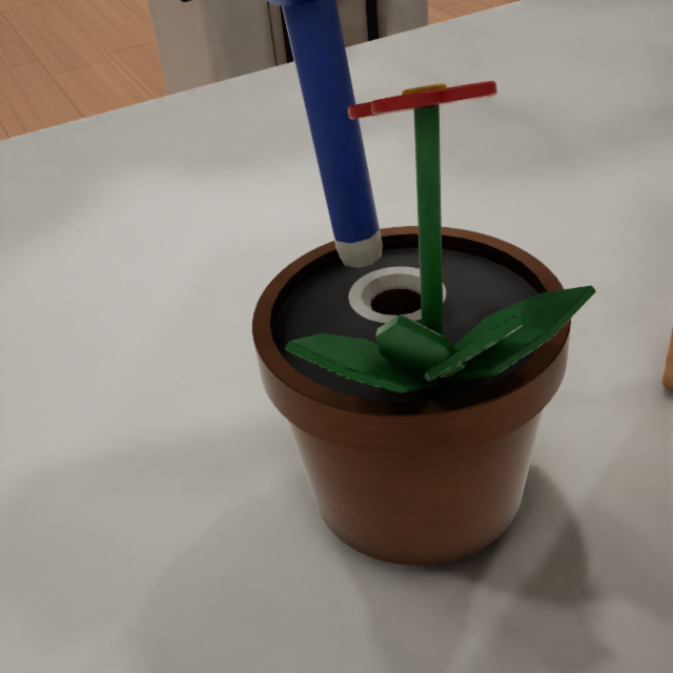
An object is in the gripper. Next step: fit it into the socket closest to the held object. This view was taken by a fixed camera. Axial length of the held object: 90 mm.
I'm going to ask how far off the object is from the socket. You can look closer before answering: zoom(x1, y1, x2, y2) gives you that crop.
zoom(220, 100, 460, 340)
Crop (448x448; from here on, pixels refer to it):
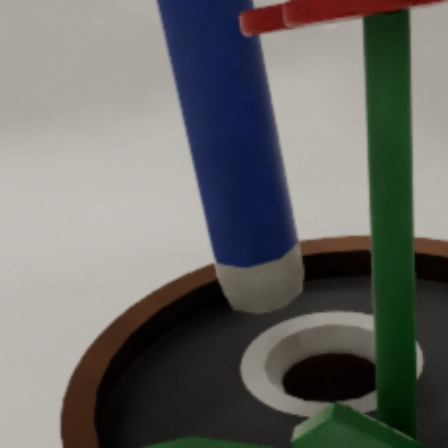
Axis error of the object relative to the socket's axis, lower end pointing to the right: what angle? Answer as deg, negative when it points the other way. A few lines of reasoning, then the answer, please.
Lower end at (265, 295)
30 mm back along its center line: (217, 64)
If it were straight, that would be at (245, 67)
The difference has a component of 28.6 px to the left
At about 9.04 px/mm, that's 28.6 / 9.04 = 3.2 mm
Its top leans asin(3.2 / 30) = 6° that way, so its lower end points to the right
Answer: 6
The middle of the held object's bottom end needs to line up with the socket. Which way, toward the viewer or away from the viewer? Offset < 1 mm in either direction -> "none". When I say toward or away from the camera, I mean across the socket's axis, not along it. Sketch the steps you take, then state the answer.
Lower end at (265, 295), socket at (331, 362)
Gap along the axis ≈ 6.2 mm
Pushed straight in, it lands at (268, 337)
Its miss has a component of 29.3 px away from the viewer
Scale that way ≈ 4.68 px/mm
Offset = 29.3 / 4.68 = 6.3 mm
Answer: toward
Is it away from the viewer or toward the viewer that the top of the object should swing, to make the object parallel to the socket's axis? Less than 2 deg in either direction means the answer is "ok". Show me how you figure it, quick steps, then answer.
If it were straight, the object would be seen about 57° from end-on
It's seen about 61° from end-on
Its top leans 61 - 57 = 4° away from the viewer, so its lower end points toward the viewer
Answer: toward
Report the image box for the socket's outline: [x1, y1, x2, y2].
[269, 327, 393, 399]
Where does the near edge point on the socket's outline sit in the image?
(335, 399)
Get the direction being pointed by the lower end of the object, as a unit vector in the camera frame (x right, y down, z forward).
[0.19, 0.81, 0.55]
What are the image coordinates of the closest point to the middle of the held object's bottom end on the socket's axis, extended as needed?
(328, 319)
